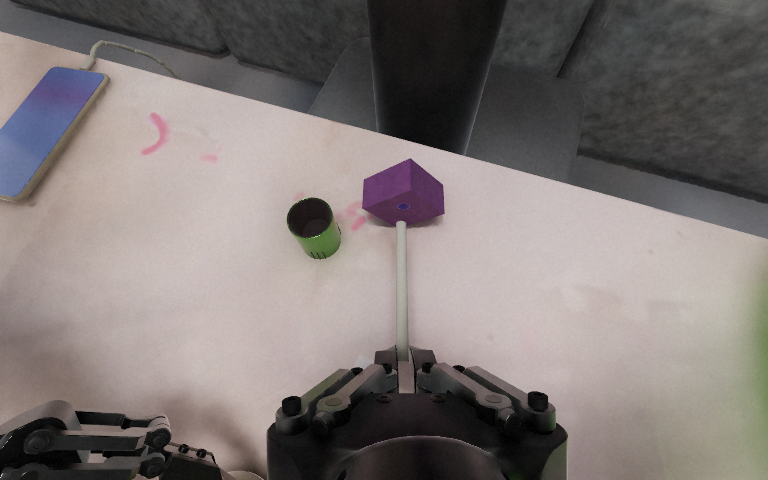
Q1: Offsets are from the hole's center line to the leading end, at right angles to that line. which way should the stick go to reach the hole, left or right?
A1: right
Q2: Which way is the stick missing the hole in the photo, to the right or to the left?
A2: It's missing it to the left.
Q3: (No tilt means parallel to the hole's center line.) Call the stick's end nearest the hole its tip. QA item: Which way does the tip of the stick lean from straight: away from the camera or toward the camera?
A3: The tip leans 9.3° away from the camera.
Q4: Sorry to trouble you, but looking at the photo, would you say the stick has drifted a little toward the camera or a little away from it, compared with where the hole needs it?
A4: away
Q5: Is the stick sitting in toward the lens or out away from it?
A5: out
